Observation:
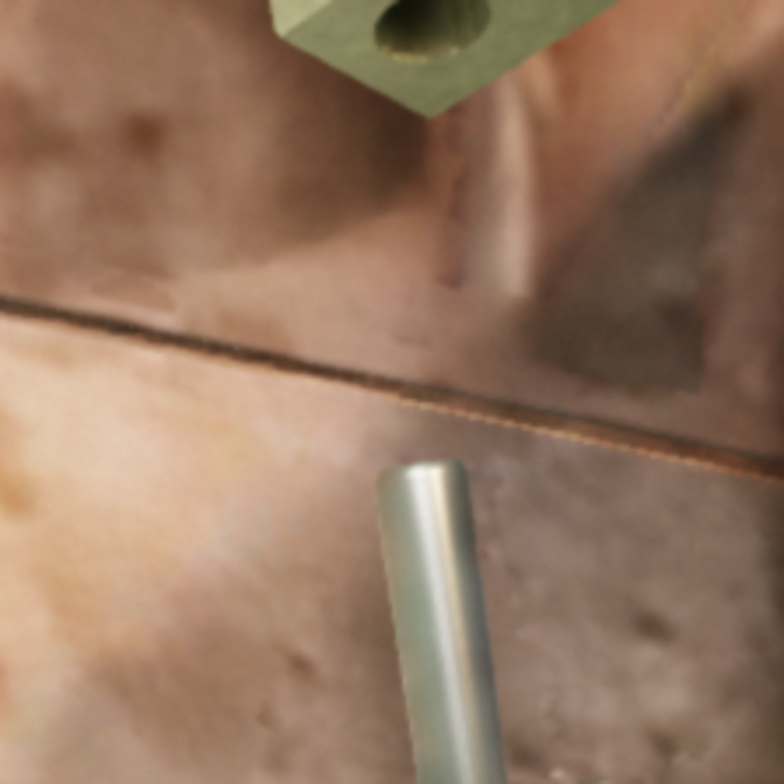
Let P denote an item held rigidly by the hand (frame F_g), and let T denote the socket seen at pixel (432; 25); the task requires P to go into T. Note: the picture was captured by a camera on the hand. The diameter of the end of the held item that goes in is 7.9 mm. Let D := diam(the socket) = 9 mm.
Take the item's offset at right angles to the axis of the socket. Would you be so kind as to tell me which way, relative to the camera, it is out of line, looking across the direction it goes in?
Away from the camera

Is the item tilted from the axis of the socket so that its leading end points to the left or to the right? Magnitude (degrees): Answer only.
right, 2.9°

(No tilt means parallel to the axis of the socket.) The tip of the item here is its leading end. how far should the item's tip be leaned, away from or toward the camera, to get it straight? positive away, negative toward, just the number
+16.1°

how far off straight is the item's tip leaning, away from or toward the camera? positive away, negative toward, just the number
-16.1°

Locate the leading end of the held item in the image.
[418, 465]

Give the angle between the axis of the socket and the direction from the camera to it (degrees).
60.2°

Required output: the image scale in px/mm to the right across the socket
13.3

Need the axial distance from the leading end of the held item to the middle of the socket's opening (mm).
28.4 mm

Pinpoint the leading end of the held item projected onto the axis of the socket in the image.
[499, 404]

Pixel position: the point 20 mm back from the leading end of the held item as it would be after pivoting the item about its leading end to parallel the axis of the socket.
[462, 703]

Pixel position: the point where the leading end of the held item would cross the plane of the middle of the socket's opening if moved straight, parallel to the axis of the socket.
[354, 116]
